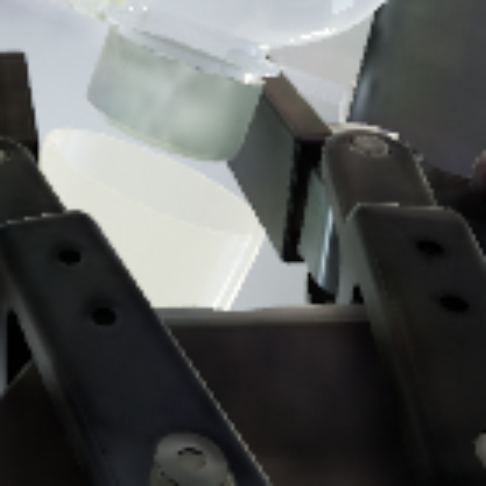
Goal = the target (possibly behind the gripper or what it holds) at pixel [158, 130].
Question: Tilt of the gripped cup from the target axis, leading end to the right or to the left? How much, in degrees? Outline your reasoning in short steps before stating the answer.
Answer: Leading end at [154, 177]
10 mm back along its center line: [133, 231]
If it were straight, that would be at [135, 231]
The difference has a component of 1.8 px to the left
At about 6.02 px/mm, that's 1.8 / 6.02 = 0.3 mm
Its rear end leans asin(0.3 / 10) = 2° that way, so its leading end points to the right
=> 2° right
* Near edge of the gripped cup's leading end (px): [144, 207]
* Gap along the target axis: 7.7 mm
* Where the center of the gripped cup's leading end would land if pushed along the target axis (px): [169, 135]
